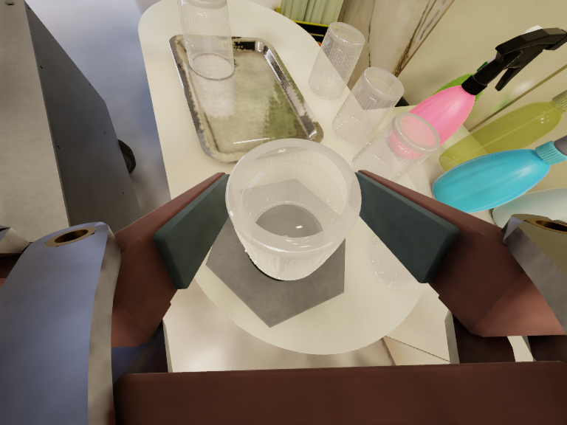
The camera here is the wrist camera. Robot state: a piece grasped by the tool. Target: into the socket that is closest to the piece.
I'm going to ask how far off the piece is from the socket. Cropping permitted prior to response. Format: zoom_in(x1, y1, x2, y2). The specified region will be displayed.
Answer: zoom_in(200, 120, 420, 340)
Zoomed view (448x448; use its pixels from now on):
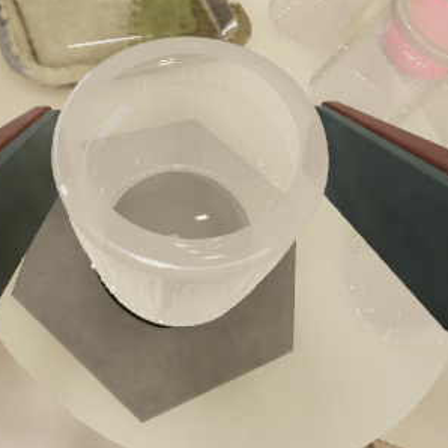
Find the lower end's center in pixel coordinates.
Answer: (178, 238)
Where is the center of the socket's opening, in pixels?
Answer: (173, 243)
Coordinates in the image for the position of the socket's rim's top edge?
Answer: (173, 170)
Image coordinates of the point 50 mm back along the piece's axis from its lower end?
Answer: (182, 199)
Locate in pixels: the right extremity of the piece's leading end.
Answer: (260, 237)
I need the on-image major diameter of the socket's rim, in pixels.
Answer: 160 px
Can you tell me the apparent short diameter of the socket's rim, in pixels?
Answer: 151 px
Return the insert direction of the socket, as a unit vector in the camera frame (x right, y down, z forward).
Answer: [-0.20, 0.37, 0.91]
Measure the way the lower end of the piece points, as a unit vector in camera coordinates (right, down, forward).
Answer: [-0.01, 0.41, 0.91]
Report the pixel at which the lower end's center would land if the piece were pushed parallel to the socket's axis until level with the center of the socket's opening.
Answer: (174, 242)
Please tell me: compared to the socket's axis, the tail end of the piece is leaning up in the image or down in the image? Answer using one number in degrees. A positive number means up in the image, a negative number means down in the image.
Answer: 2
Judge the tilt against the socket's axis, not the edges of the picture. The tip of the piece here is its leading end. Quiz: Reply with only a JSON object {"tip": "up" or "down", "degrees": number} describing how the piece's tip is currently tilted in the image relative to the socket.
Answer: {"tip": "down", "degrees": 2}
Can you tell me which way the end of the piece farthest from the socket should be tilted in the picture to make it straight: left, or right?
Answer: Right
